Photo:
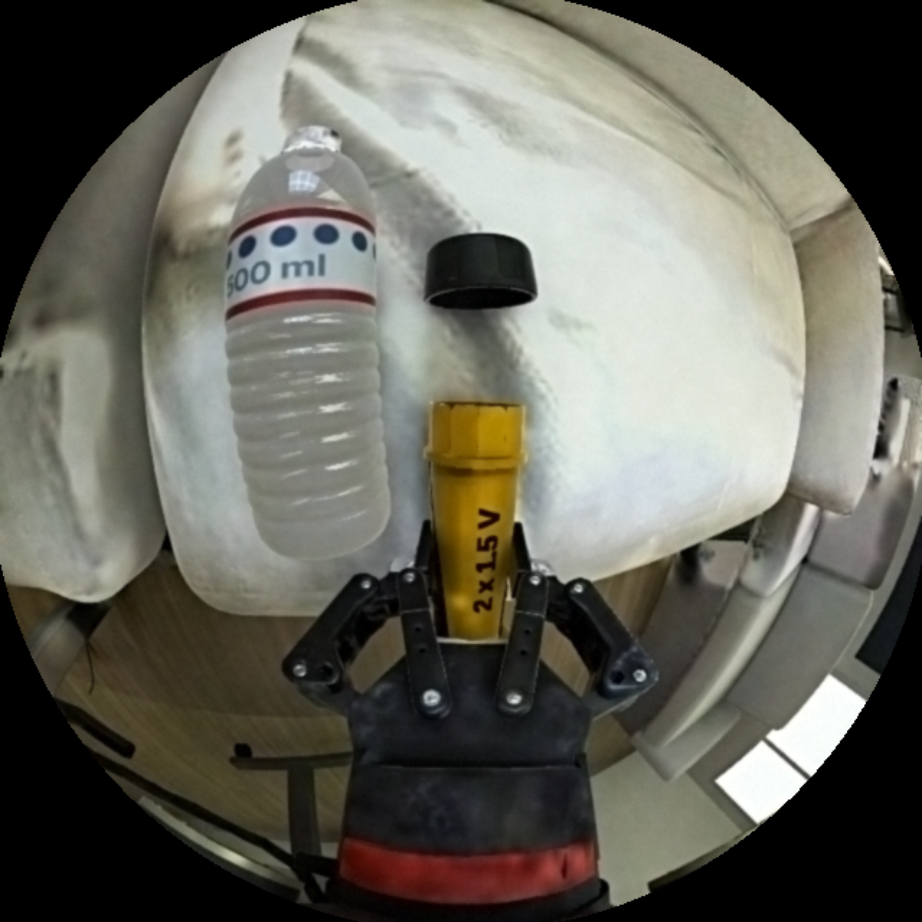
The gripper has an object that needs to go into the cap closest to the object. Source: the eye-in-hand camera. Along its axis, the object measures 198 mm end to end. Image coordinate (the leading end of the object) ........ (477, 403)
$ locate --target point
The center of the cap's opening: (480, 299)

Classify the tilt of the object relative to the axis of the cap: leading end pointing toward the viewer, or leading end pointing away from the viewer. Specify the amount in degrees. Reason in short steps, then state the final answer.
Leading end at (477, 403)
50 mm back along its center line: (473, 503)
If it were straight, that would be at (480, 501)
The difference has a component of 2.6 px toward the viewer
At about 0.78 px/mm, that's 2.6 / 0.78 = 3.3 mm
Its tail end leans asin(3.3 / 50) = 4° that way, so its leading end points away from the viewer
Answer: away, 4 degrees

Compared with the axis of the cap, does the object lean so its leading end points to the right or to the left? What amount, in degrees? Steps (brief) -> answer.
Leading end at (477, 403)
50 mm back along its center line: (473, 503)
If it were straight, that would be at (480, 501)
The difference has a component of 6.8 px to the left
At about 1.96 px/mm, that's 6.8 / 1.96 = 3.5 mm
Its tail end leans asin(3.5 / 50) = 4° that way, so its leading end points to the right
Answer: right, 4 degrees

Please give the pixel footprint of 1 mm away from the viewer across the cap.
0.4

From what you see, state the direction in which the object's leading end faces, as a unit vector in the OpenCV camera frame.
[0.03, -0.98, -0.21]

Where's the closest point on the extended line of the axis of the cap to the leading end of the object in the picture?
(485, 404)

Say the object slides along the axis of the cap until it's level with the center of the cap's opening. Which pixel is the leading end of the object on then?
(473, 301)
